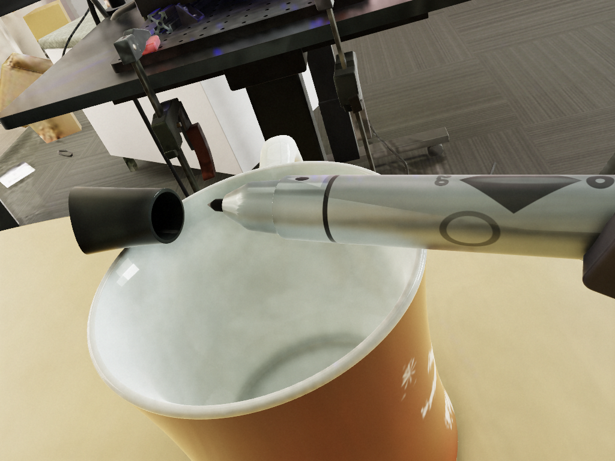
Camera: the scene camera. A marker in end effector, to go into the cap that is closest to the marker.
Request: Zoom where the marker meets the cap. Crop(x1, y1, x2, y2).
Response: crop(60, 70, 370, 380)
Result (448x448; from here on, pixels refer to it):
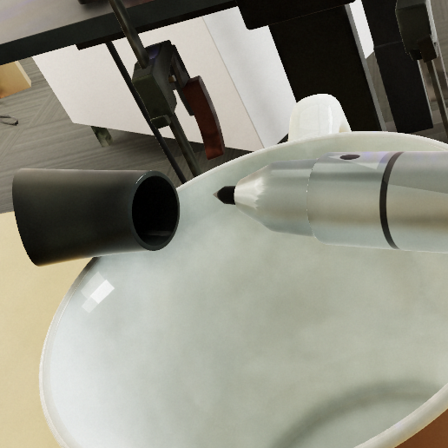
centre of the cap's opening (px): (155, 210)
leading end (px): (212, 194)
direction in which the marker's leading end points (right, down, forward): [-0.89, -0.05, 0.46]
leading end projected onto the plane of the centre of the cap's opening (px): (124, 193)
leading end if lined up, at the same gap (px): (240, 212)
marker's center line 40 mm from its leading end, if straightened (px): (426, 197)
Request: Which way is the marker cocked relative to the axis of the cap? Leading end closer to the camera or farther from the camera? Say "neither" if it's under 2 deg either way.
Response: farther
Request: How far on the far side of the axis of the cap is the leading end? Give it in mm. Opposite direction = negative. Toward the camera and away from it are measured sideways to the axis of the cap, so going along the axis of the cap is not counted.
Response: -9.0
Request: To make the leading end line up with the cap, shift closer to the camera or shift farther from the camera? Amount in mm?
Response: farther, 9.0 mm
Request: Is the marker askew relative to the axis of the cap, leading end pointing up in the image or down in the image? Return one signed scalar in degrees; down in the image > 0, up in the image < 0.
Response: -1.0
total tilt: 3.0 deg
